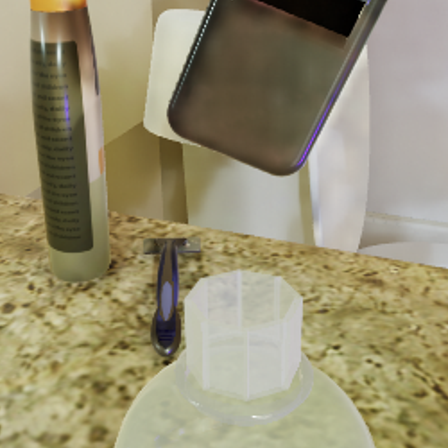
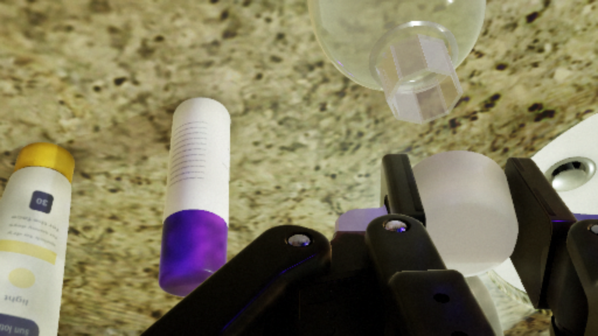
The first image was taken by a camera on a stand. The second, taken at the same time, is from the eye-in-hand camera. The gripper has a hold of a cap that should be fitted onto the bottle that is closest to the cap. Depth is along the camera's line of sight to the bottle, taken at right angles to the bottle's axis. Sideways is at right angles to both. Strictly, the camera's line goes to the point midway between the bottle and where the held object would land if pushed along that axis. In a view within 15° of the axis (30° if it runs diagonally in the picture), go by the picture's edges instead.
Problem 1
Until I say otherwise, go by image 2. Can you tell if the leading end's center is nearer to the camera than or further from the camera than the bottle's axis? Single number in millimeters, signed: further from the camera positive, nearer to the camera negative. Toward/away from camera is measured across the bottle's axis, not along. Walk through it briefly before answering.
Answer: Image 2: leading end at [453, 191], bottle at [425, 97]
Image 1: leading end at [224, 133], bottle at [242, 298]
Let g be the gap along the axis, d the offset away from image 2's camera, and s the offset to the right in image 2
s ≈ -0.4 mm
In image 2 it looks 26.0 mm out along the axis: 0.7 g + 0.71 d = 26.0
In image 1 it looks 28.2 mm out along the axis: 0.85 g - 0.19 d - 0.5 s = 28.2
Solving: g = 33.7 mm, d = 3.4 mm
Answer: 3.4

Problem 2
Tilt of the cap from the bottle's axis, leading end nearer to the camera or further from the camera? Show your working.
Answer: If it were straight, the cap would be seen about 53° from end-on
It's seen about 42° from end-on
Its back end leans 53 - 42 = 11° nearer to the camera, so its leading end points further from the camera
Answer: Further

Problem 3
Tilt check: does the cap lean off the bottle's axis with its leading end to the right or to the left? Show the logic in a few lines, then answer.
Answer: Leading end at [453, 191]
10 mm back along its center line: [457, 217]
If it were straight, that would be at [462, 221]
The difference has a component of 3.4 px to the left
At about 4.04 px/mm, that's 3.4 / 4.04 = 0.8 mm
Its back end leans asin(0.8 / 10) = 5° that way, so its leading end points to the right
Answer: Right
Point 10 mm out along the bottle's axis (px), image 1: [242, 253]
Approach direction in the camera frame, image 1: [0.07, 0.89, 0.45]
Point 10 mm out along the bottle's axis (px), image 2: [432, 120]
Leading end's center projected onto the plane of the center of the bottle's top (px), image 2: [426, 104]
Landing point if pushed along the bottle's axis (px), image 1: [226, 300]

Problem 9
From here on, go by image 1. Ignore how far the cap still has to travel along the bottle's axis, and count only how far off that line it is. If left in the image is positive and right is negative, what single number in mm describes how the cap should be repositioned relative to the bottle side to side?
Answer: -3.2 mm

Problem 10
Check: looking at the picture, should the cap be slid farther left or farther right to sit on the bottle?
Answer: Farther right
